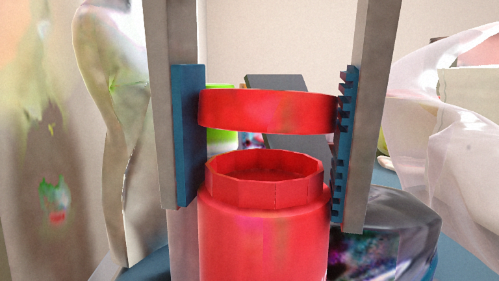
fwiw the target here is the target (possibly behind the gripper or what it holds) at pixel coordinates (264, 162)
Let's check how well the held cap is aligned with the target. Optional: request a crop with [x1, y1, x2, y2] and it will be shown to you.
[140, 0, 360, 220]
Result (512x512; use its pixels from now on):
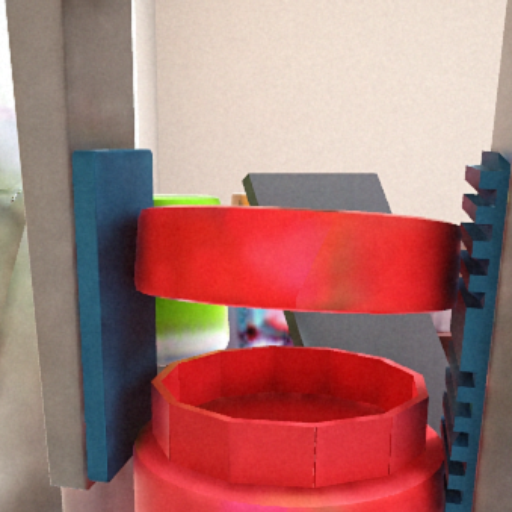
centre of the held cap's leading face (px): x=293, y=298
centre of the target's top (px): x=289, y=378
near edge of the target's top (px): x=288, y=426
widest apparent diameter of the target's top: 276 px
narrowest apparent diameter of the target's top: 80 px
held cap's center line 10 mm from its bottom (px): x=297, y=230
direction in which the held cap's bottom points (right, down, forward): [-0.05, 0.99, 0.11]
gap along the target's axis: 12.0 mm
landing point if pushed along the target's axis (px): x=292, y=375

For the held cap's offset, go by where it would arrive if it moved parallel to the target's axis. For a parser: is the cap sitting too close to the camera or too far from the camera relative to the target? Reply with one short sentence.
It is too far from the camera.

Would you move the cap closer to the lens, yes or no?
Yes

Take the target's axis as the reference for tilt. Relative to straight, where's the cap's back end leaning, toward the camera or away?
It's leaning away from the camera.

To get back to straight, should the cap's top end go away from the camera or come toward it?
Toward

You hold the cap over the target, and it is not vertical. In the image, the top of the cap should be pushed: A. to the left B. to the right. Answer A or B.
A

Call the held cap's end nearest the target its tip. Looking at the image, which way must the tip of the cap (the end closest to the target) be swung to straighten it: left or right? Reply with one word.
right
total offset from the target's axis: 1.7 mm
